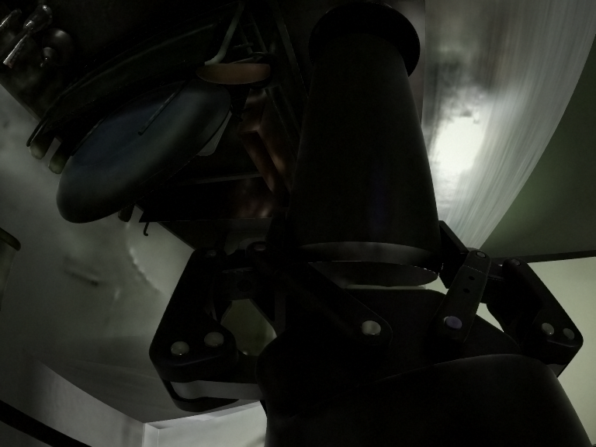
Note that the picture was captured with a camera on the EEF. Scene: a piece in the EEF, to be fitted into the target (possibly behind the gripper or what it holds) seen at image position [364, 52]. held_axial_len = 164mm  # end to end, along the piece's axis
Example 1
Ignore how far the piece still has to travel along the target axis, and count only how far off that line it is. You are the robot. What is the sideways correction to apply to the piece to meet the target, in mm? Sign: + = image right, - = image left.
+6 mm
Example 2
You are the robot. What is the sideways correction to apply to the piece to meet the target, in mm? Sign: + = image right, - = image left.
+6 mm
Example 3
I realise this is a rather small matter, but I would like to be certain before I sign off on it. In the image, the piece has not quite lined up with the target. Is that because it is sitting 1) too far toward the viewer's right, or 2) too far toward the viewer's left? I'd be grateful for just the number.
2
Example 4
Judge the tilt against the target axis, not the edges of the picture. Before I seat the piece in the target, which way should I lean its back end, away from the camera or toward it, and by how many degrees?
Toward the camera, by 5 degrees.
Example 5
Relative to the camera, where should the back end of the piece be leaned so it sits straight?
Toward the camera
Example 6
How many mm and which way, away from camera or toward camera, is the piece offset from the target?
14 mm away from the camera.
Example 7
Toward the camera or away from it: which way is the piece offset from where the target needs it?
Away
